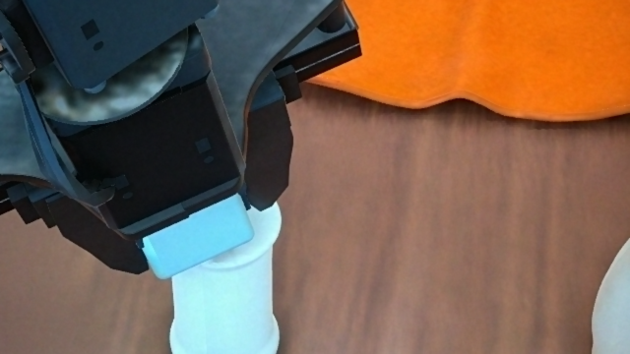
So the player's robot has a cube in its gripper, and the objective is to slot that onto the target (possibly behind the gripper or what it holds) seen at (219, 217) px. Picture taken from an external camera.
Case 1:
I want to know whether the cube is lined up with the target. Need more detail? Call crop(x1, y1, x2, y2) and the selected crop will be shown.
crop(30, 54, 330, 354)
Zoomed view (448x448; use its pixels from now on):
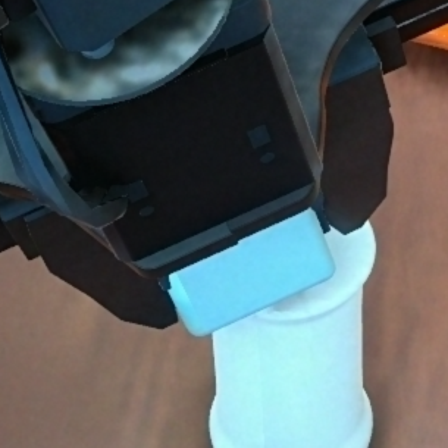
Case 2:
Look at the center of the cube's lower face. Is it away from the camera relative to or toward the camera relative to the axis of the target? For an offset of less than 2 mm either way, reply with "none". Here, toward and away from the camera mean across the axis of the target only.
toward
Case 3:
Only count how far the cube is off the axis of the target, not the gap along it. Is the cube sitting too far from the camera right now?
No
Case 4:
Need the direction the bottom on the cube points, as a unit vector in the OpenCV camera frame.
[0.21, 0.62, 0.76]
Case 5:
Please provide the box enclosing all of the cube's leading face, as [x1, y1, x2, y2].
[149, 172, 342, 345]
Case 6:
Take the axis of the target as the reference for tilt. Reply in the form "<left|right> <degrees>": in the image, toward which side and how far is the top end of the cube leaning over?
left 13.4
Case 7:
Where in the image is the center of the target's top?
(283, 243)
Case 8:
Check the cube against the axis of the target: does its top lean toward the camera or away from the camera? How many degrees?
2.5 deg toward
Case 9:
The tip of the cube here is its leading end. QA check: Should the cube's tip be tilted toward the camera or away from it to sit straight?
The tip should be tilted 2.5° toward the camera.
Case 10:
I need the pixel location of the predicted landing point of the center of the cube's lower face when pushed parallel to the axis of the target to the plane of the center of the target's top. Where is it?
(245, 270)
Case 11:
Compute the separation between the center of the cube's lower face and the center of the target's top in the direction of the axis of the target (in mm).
3.2
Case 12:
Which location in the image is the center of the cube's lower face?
(244, 256)
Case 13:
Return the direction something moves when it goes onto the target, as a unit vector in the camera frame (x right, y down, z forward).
[-0.02, 0.68, 0.73]
